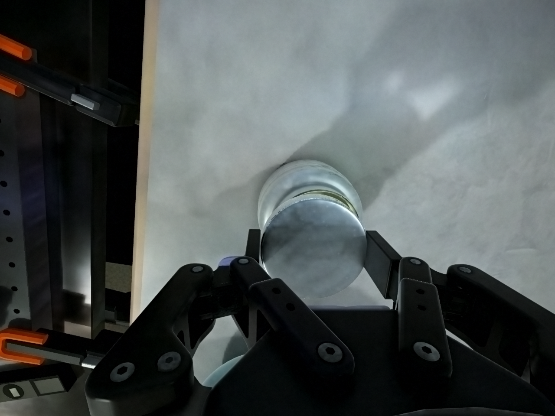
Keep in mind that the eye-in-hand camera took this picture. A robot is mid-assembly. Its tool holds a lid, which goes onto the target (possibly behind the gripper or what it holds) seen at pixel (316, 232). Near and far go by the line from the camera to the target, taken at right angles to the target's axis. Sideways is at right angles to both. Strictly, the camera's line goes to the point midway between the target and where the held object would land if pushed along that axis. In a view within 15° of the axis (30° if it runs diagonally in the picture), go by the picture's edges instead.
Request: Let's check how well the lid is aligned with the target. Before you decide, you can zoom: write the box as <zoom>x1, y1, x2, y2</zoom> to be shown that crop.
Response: <zoom>200, 160, 380, 340</zoom>
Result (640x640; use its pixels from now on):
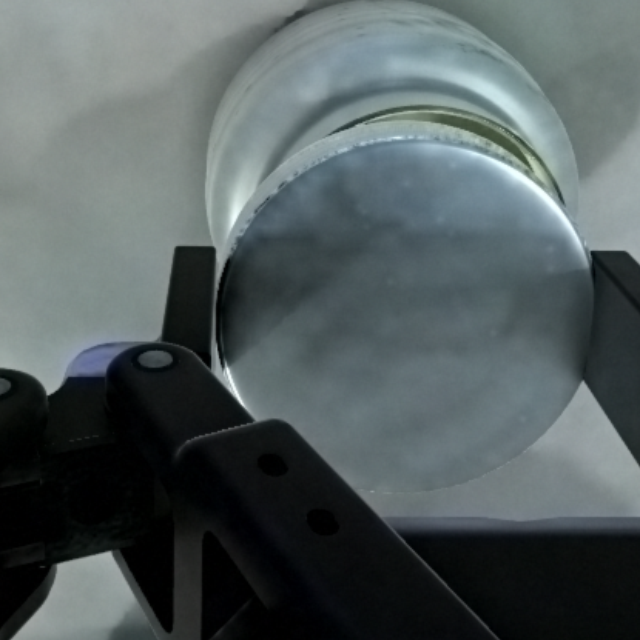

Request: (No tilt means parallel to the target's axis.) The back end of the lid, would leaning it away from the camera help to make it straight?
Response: Yes

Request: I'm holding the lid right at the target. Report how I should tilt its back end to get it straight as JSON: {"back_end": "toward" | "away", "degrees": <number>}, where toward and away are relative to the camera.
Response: {"back_end": "away", "degrees": 4}

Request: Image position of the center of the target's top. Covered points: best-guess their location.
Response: [415, 258]

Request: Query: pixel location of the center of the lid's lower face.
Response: [397, 296]

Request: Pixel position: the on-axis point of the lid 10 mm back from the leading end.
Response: [406, 318]

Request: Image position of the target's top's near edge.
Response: [358, 117]

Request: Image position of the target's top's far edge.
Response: [467, 385]

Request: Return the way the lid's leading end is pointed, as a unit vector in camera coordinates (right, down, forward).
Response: [-0.02, -0.25, 0.97]

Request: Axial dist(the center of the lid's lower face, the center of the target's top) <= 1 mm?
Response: No

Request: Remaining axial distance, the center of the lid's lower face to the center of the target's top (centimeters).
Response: 1.2 cm

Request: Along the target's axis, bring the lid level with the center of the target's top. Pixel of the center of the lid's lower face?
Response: [387, 270]
